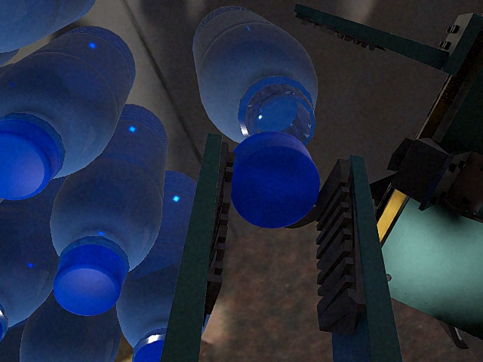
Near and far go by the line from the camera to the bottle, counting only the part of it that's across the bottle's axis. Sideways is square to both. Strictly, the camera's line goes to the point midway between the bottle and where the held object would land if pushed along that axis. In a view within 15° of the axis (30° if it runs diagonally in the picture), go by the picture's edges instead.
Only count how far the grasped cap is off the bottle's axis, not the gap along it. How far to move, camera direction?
1.7 mm toward the camera.
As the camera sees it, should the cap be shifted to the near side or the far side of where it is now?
the near side
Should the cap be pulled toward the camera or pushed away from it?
pulled
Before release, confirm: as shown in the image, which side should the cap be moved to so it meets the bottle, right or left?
Right
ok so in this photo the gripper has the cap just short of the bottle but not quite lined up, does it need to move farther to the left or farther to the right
farther to the right
